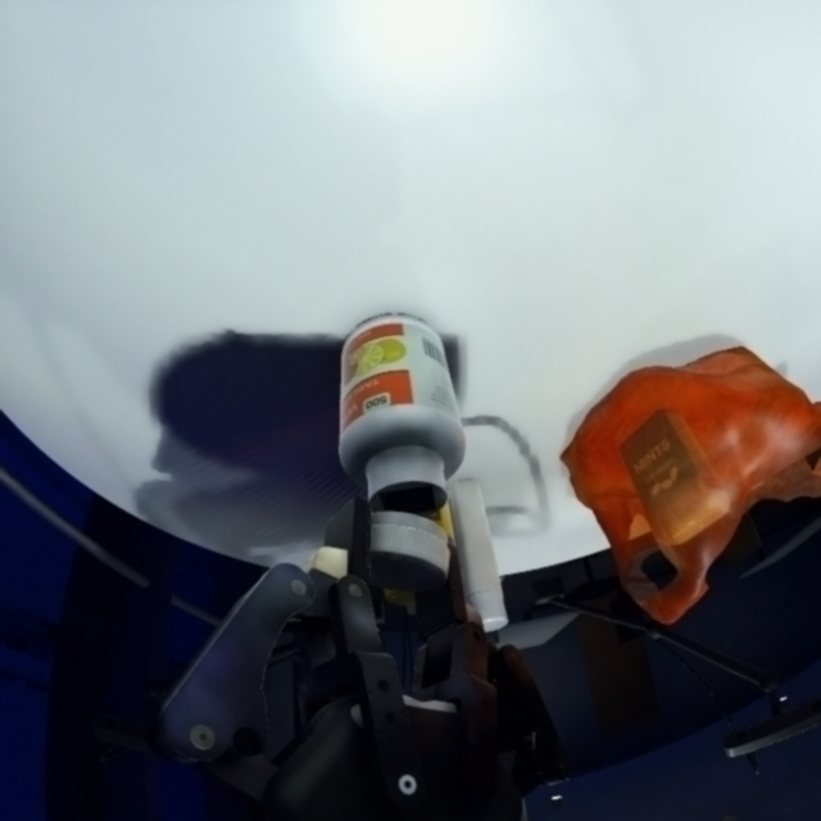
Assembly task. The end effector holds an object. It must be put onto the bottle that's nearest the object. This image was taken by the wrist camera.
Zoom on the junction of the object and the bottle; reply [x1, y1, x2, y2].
[290, 440, 470, 620]
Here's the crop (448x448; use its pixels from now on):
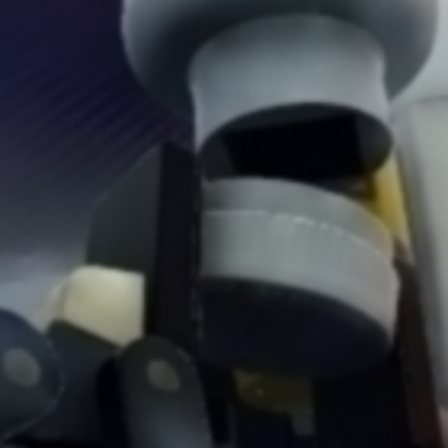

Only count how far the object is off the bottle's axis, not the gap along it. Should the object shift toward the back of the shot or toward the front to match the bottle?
Toward the front

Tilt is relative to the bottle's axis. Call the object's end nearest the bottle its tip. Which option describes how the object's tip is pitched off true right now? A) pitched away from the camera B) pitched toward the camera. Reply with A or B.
A

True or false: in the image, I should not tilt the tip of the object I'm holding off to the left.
False

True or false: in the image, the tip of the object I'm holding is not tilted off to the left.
True

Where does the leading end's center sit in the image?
(279, 238)

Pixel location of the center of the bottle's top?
(295, 155)

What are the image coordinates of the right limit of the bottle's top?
(394, 145)

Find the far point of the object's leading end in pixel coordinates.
(283, 286)

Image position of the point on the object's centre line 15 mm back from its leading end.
(264, 322)

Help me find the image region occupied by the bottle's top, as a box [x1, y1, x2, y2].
[196, 102, 393, 201]

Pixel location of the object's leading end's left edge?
(168, 225)

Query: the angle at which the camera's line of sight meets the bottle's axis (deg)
61°

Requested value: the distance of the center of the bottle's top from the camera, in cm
16.7 cm

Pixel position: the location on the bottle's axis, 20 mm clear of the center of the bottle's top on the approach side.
(308, 268)

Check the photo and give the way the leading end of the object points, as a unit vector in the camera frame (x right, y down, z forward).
[0.14, -0.70, 0.70]

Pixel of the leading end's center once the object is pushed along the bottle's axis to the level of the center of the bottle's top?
(272, 171)

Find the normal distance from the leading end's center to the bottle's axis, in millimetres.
6.0 mm
